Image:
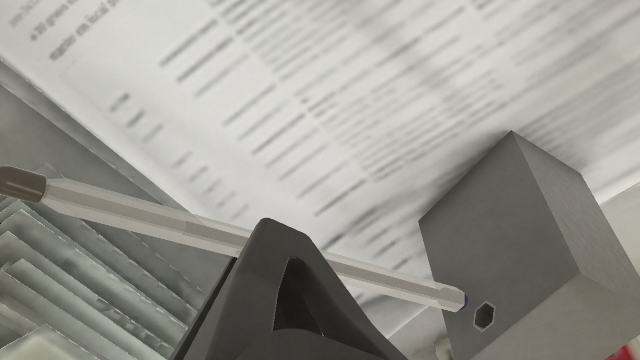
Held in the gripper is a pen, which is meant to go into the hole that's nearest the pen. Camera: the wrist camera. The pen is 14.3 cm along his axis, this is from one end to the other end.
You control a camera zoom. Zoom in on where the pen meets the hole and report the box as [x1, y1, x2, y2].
[350, 210, 500, 360]
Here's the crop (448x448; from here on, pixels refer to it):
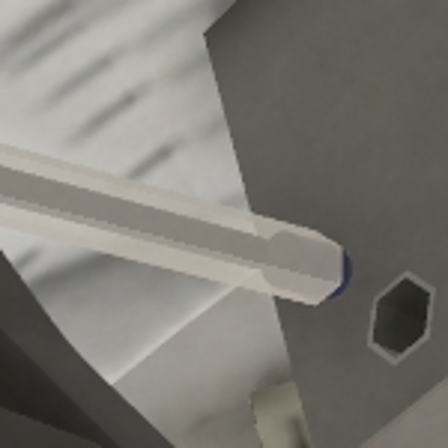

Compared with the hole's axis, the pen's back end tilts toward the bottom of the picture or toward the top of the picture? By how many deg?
Down, 7°

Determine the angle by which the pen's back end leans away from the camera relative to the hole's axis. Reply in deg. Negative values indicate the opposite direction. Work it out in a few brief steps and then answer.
Leading end at (331, 272)
30 mm back along its center line: (125, 217)
If it were straight, that would be at (109, 167)
The difference has a component of 28.5 px nearer to the camera
At about 5.52 px/mm, that's 28.5 / 5.52 = 5.2 mm
Its back end leans asin(5.2 / 30) = 10° that way, so its leading end points further from the camera
Answer: -10

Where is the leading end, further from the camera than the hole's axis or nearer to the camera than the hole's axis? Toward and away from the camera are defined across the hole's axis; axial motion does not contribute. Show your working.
Leading end at (331, 272), hole at (400, 317)
Gap along the axis ≈ 9.2 mm
Pushed straight in, it lands at (394, 302)
Its miss has a component of 11.6 px further from the camera
Scale that way ≈ 6.31 px/mm
Offset = 11.6 / 6.31 = 1.8 mm
Answer: Further

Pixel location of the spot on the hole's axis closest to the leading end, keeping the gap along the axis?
(337, 287)

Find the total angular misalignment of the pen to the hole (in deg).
12°
